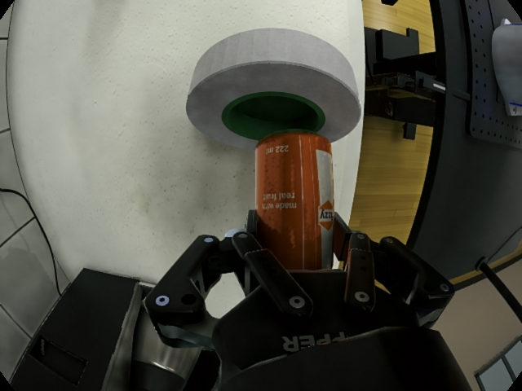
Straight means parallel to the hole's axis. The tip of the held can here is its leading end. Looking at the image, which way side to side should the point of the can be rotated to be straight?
Right
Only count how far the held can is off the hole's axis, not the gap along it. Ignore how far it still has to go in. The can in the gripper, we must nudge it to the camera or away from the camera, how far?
To the camera, 20 mm.
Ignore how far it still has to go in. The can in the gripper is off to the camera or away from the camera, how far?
Away from the camera, 20 mm.
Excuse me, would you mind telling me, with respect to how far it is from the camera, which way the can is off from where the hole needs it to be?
Too far from the camera
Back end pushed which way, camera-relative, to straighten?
Toward the camera.
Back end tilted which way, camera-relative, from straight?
Away from the camera.
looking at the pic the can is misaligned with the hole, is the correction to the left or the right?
to the left
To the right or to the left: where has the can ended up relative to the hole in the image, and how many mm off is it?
To the right, 15 mm
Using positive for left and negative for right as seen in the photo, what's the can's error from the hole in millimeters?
-15 mm
